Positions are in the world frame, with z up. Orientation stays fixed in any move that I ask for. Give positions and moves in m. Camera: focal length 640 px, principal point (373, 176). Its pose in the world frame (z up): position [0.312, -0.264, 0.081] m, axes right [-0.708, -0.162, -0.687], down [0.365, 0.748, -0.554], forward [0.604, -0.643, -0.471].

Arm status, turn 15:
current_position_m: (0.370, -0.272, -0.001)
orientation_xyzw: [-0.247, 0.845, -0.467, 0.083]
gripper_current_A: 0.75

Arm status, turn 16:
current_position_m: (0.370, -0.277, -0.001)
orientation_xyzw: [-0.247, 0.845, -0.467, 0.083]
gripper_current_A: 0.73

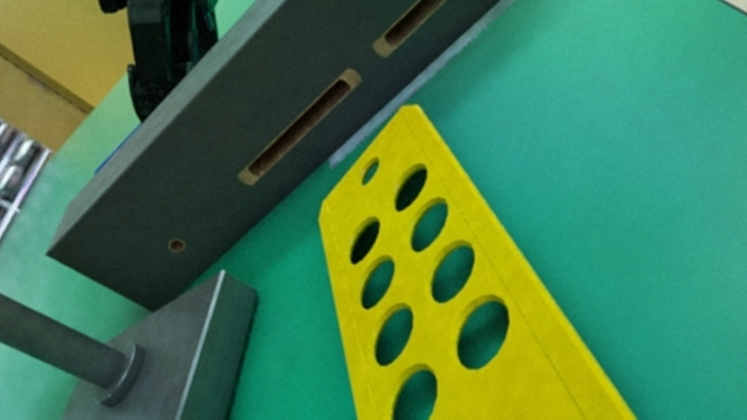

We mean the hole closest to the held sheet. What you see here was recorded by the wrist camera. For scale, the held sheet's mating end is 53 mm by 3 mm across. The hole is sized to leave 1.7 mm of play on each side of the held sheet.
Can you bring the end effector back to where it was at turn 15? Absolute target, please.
(0.370, -0.272, -0.001)
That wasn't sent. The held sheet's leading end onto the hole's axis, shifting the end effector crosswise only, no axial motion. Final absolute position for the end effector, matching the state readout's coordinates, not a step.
(0.391, -0.268, 0.007)
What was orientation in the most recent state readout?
[-0.247, 0.845, -0.467, 0.083]
